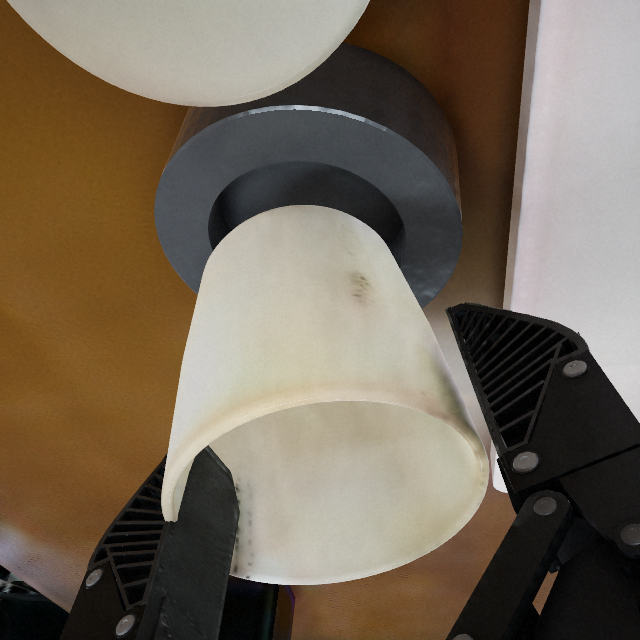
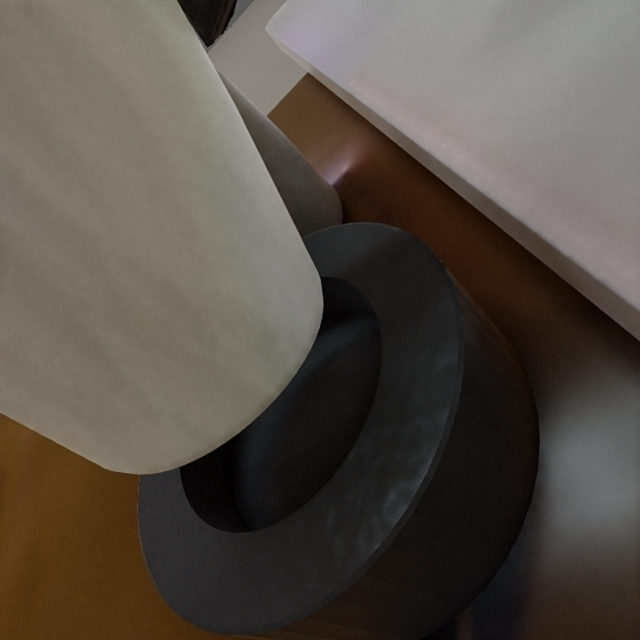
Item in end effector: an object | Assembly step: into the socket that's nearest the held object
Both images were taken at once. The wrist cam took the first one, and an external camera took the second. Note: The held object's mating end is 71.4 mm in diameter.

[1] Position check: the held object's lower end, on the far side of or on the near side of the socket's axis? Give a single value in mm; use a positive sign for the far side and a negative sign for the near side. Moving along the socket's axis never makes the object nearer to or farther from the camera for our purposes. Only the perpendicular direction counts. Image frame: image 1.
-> 0.4

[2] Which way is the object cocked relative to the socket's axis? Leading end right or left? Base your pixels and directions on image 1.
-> Left

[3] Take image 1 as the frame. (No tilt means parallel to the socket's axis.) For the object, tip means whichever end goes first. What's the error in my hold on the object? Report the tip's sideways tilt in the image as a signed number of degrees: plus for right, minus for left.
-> -10°

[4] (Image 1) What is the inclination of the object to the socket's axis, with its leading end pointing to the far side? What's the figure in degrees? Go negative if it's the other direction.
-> 10
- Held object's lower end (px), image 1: (299, 282)
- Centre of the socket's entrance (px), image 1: (306, 243)
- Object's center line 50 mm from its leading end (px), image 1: (313, 385)
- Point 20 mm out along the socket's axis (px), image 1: (300, 282)
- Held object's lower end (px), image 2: (212, 358)
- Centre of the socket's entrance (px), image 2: (268, 389)
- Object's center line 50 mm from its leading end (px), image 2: (56, 193)
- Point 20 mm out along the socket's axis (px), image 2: (213, 356)
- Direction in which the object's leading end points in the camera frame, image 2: [0.48, 0.69, 0.54]
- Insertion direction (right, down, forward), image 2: [0.63, 0.49, 0.60]
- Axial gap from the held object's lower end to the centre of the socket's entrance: 20.0 mm
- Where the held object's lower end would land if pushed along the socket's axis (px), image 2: (267, 391)
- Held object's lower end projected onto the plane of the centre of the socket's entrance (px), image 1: (305, 244)

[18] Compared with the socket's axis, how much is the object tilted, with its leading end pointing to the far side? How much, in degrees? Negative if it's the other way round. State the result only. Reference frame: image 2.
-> 0
